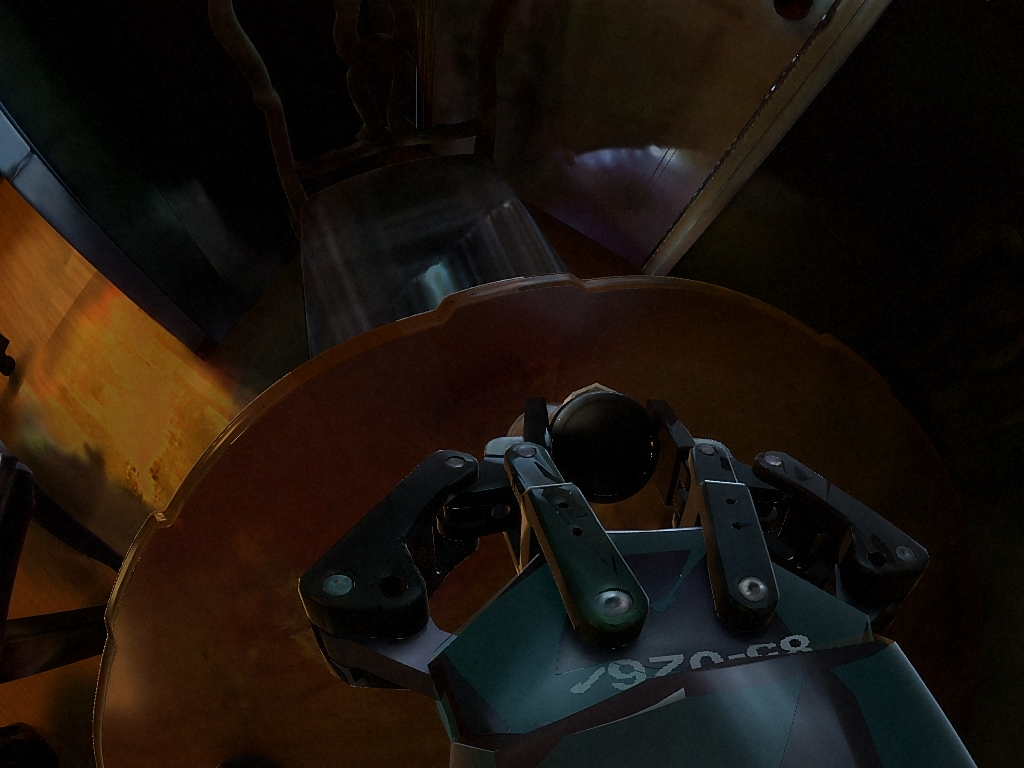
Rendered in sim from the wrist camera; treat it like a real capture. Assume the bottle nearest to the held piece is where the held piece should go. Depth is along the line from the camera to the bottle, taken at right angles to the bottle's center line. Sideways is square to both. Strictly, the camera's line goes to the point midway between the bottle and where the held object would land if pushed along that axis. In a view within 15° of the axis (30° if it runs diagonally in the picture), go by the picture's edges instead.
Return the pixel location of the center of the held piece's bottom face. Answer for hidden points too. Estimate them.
(596, 443)
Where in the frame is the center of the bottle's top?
(598, 417)
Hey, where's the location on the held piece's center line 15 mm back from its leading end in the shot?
(605, 447)
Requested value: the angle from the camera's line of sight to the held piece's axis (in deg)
12°
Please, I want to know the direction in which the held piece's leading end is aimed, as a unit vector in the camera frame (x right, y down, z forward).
[-0.02, 0.04, 1.00]
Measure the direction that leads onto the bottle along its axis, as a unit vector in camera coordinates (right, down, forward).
[-0.15, 0.29, 0.95]
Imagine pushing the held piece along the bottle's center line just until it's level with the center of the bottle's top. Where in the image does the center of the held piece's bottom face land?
(573, 455)
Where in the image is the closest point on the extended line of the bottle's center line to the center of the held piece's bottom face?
(623, 399)
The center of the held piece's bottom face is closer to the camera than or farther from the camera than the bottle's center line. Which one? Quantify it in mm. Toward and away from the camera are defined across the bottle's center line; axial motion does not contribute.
closer, 17.9 mm
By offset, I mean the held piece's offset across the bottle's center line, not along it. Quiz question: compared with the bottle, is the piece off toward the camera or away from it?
Toward it
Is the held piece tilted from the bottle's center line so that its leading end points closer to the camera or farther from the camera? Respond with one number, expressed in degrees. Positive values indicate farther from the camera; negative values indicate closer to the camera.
14
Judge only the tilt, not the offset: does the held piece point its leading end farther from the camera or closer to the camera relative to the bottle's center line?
farther
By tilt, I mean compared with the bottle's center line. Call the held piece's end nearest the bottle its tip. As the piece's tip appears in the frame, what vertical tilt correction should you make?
Tip tilted down
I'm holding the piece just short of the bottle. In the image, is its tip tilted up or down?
Up
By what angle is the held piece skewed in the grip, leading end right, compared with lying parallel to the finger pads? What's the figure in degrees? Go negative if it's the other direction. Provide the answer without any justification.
-1
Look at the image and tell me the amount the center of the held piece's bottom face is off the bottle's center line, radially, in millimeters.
19.5 mm
